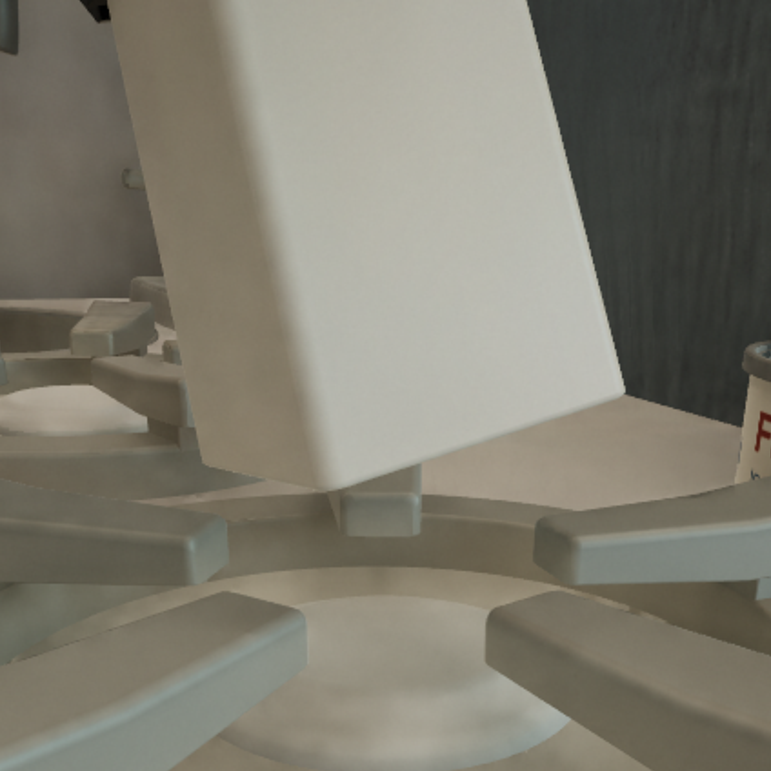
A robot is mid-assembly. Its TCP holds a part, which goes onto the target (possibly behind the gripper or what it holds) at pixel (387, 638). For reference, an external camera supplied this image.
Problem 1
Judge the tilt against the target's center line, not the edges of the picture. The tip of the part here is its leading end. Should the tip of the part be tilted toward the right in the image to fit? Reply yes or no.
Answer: no
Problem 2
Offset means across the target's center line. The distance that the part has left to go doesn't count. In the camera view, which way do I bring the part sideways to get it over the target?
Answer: To the left
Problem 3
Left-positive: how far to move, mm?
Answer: 1.7 mm
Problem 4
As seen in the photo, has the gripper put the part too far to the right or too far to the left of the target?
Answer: It has put it too far to the right.
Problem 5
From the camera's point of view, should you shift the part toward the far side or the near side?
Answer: The far side
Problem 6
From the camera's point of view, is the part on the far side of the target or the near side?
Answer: The near side
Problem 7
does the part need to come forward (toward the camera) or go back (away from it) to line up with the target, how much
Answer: back, 3.8 mm
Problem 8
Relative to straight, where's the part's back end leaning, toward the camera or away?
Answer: It's leaning away from the camera.
